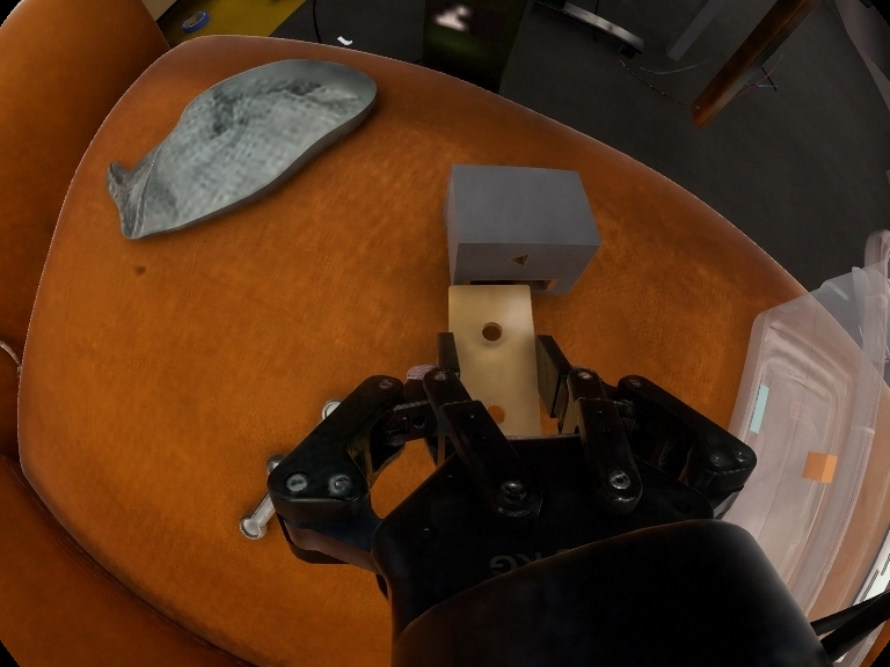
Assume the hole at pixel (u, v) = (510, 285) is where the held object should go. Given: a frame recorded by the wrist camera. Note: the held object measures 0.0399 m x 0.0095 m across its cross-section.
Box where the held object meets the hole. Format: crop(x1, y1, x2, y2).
crop(390, 260, 580, 450)
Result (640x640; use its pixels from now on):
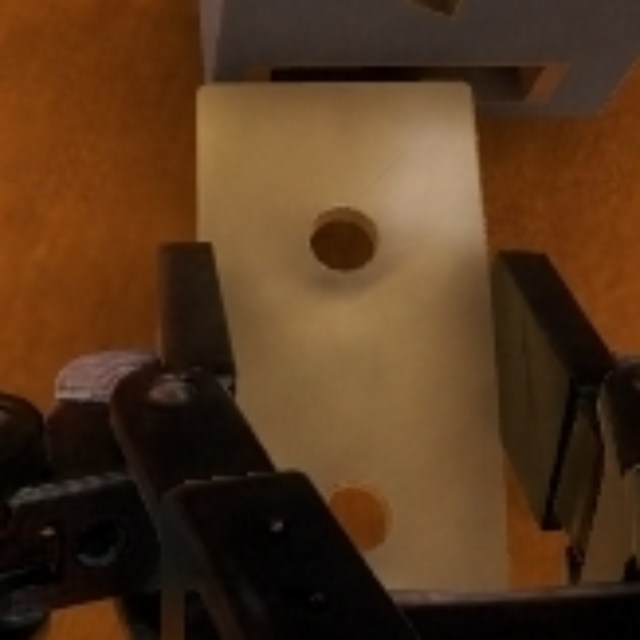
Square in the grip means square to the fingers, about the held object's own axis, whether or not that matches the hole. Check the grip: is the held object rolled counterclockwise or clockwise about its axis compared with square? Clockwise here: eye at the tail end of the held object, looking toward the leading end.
counterclockwise
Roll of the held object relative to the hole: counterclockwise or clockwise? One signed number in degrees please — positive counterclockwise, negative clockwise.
5
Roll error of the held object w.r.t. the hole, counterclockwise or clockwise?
counterclockwise
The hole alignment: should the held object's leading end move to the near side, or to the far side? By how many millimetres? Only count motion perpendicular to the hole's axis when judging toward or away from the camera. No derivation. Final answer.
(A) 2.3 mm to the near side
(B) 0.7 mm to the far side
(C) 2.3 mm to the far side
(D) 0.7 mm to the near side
C
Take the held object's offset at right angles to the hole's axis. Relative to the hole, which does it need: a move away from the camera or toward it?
away
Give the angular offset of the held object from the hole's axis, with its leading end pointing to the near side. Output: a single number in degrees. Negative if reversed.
1
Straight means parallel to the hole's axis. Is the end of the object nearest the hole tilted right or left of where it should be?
right
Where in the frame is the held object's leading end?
(333, 95)
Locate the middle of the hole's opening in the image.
(405, 84)
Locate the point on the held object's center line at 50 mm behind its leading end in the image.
(348, 429)
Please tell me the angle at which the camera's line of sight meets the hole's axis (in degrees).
62 deg
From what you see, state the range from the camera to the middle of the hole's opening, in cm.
18.9 cm
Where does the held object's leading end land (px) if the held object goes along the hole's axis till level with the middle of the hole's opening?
(332, 86)
